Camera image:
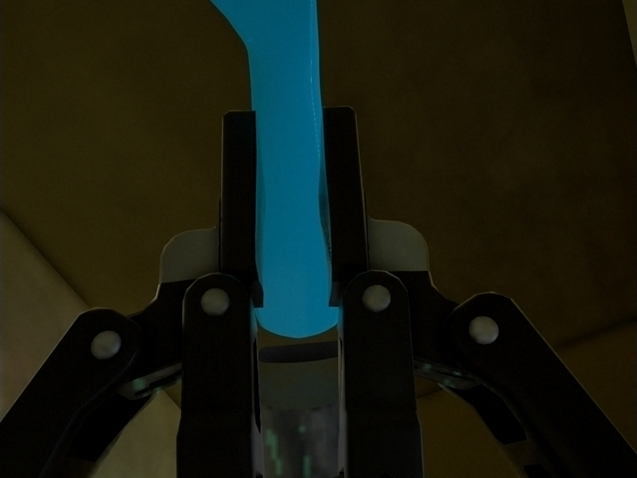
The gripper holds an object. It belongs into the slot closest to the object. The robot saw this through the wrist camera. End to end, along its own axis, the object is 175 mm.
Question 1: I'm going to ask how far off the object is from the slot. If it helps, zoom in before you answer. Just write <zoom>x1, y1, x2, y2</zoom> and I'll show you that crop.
<zoom>100, 0, 480, 380</zoom>
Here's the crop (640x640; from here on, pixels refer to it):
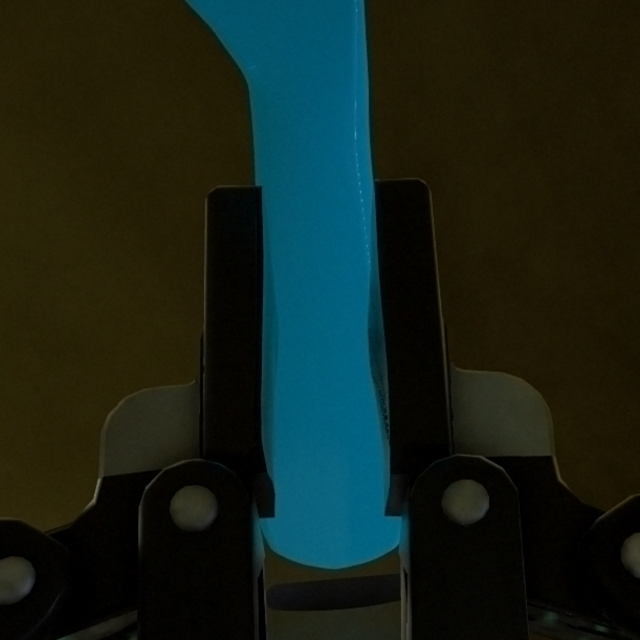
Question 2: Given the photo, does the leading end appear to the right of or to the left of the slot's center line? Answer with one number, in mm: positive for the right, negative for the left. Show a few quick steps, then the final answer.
Leading end at (336, 559), slot at (342, 593)
Gap along the axis ≈ 8.7 mm
Pushed straight in, it lands at (340, 595)
Its miss has a component of 1.4 px to the left
Scale that way ≈ 5.43 px/mm
Offset = 1.4 / 5.43 = 0.3 mm
Answer: -0.3
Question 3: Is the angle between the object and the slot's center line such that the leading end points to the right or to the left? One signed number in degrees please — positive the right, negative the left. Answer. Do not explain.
-3
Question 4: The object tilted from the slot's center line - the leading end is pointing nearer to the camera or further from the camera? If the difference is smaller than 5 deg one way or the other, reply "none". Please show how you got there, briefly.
Leading end at (336, 559)
50 mm back along its center line: (322, 344)
If it were straight, that would be at (302, 315)
The difference has a component of 27.2 px nearer to the camera
At about 3.18 px/mm, that's 27.2 / 3.18 = 8.6 mm
Its tail end leans asin(8.6 / 50) = 10° that way, so its leading end points further from the camera
Answer: Further
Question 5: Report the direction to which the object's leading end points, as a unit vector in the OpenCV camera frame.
[0.02, 0.74, 0.68]
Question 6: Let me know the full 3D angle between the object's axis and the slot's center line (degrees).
10
